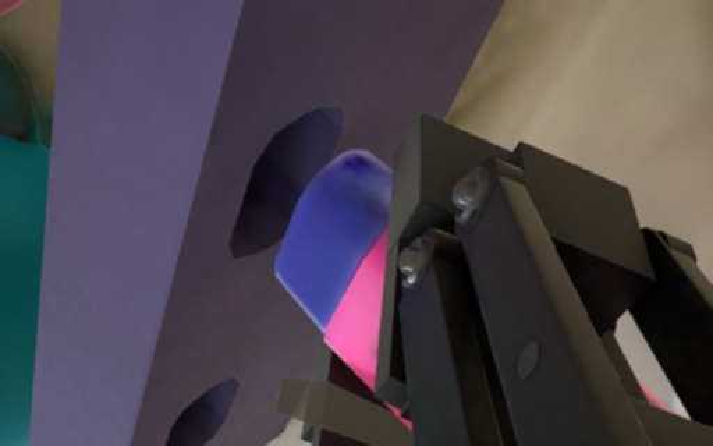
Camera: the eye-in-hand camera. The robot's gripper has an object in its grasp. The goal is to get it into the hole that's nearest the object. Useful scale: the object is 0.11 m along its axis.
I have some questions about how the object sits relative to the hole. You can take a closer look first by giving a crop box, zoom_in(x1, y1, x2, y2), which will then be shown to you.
zoom_in(80, 0, 470, 390)
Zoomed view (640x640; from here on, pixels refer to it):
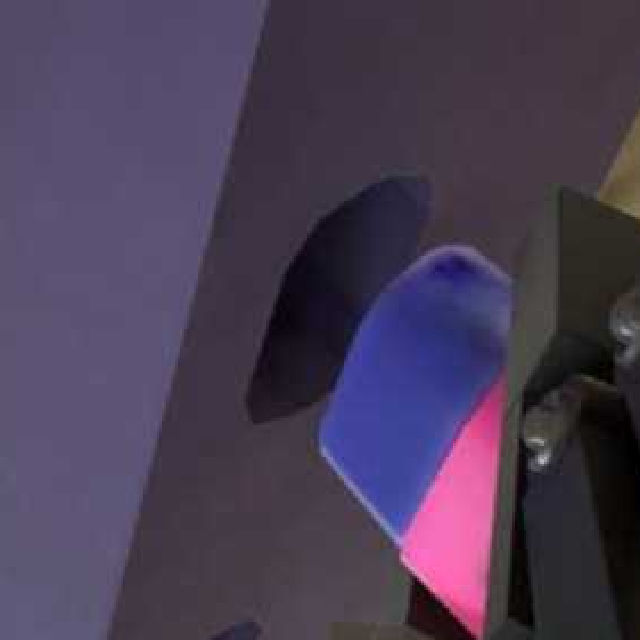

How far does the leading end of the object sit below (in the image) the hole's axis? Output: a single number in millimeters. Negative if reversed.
-0.4

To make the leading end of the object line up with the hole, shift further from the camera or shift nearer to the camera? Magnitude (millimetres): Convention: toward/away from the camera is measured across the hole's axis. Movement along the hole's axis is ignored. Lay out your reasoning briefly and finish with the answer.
Leading end at [392, 352], hole at [337, 305]
Gap along the axis ≈ 9.9 mm
Pushed straight in, it lands at [313, 274]
Its miss has a component of 39.4 px nearer to the camera
Scale that way ≈ 5.05 px/mm
Offset = 39.4 / 5.05 = 7.8 mm
Answer: Further, 7.8 mm

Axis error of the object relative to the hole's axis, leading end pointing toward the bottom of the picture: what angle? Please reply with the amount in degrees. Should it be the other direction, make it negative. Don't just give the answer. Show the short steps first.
Leading end at [392, 352]
10 mm back along its center line: [478, 436]
If it were straight, that would be at [477, 436]
The difference has a component of 0.5 px toward the top of the picture
At about 12.86 px/mm, that's 0.5 / 12.86 = 0.0 mm
Its rear end leans asin(0.0 / 10) = 0° that way
Answer: 0

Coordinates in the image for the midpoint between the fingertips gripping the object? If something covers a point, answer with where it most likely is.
[543, 424]

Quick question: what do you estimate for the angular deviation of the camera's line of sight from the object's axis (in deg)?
69°

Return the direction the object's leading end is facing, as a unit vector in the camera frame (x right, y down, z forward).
[-0.68, -0.66, 0.32]
